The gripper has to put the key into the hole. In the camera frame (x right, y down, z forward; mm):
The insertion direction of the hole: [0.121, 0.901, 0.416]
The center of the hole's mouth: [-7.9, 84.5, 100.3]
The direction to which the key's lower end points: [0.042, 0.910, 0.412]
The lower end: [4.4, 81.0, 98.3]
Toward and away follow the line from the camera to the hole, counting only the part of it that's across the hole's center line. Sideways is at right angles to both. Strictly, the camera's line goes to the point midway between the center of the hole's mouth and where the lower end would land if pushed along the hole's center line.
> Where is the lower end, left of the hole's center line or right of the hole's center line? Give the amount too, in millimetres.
right, 12 mm
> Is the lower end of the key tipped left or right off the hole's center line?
left
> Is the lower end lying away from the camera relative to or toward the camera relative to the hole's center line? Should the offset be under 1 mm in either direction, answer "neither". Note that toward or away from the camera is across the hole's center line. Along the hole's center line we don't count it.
toward
